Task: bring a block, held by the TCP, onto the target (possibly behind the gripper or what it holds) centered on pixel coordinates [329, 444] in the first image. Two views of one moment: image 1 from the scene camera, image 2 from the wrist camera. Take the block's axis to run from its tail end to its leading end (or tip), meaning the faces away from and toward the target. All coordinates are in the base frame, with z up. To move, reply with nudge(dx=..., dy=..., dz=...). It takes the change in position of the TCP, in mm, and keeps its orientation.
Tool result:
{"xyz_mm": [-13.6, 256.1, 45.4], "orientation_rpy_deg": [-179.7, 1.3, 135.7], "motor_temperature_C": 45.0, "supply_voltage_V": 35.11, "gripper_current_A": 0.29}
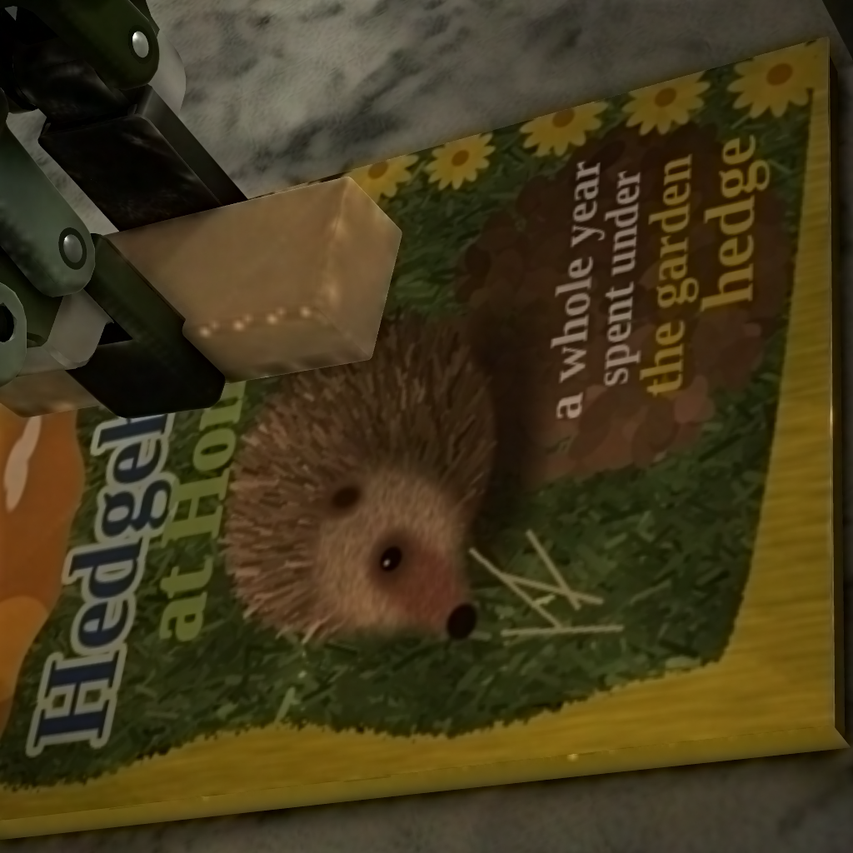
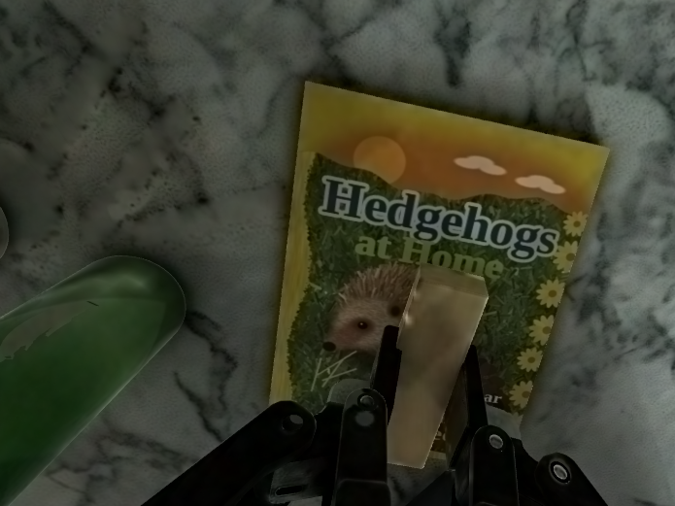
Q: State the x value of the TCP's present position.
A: -13.6 mm
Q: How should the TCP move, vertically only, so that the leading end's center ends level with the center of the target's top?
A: nudge(dx=0.0, dy=0.0, dz=-35.6)
